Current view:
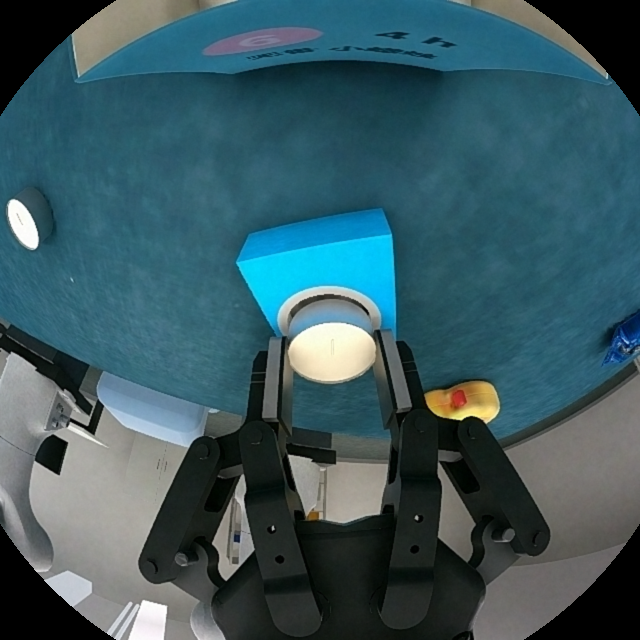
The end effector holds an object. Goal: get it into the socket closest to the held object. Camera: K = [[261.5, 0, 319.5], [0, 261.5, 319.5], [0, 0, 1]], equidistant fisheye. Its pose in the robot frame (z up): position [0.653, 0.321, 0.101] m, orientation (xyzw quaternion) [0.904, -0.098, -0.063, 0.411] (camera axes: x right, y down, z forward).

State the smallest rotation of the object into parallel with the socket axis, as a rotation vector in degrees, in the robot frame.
[9, -5, 0]

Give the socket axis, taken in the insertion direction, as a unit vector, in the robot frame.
[0.00, 0.00, -1.00]

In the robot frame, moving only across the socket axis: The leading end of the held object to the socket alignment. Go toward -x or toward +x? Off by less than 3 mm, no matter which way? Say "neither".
neither

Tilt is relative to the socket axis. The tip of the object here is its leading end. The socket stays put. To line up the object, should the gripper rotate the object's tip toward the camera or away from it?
Rotate the tip 9.7° toward the camera.

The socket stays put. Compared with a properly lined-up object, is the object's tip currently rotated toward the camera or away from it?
The tip is rotated 9.7° away from the camera.

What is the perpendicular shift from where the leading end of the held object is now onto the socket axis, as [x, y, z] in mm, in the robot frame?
[-0.5, 0.4, 0.0]

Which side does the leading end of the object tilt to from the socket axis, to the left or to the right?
left

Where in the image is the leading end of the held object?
(330, 332)

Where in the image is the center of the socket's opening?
(329, 325)

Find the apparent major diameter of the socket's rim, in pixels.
85 px

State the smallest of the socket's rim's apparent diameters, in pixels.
55 px

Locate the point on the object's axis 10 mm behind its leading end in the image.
(331, 348)

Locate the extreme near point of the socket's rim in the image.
(329, 294)

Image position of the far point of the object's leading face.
(330, 360)

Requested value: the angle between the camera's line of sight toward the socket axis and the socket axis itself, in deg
50.2°

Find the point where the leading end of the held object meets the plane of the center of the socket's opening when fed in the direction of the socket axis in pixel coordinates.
(330, 325)
